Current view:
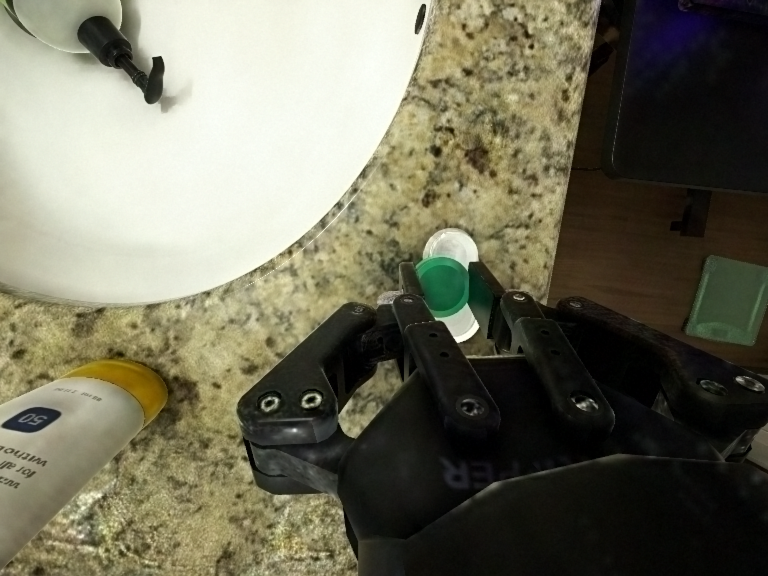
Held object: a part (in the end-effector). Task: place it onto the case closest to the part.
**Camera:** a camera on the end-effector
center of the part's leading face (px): (437, 284)
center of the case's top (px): (455, 256)
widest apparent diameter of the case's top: 50 px
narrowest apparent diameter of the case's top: 47 px
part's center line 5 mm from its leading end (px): (439, 286)
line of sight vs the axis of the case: 20 deg
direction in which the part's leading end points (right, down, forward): [-0.04, -0.21, 0.98]
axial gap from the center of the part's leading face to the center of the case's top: 9.3 mm
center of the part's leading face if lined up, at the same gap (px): (461, 257)
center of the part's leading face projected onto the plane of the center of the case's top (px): (432, 282)

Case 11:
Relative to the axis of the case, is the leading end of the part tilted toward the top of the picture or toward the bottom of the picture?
up

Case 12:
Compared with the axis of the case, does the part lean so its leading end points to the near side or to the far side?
far side

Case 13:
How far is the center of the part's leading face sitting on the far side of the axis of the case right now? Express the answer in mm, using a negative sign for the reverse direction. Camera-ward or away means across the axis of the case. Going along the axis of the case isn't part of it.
-7.8

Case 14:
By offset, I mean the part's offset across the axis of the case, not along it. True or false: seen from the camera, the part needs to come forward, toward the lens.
False
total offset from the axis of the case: 18.5 mm
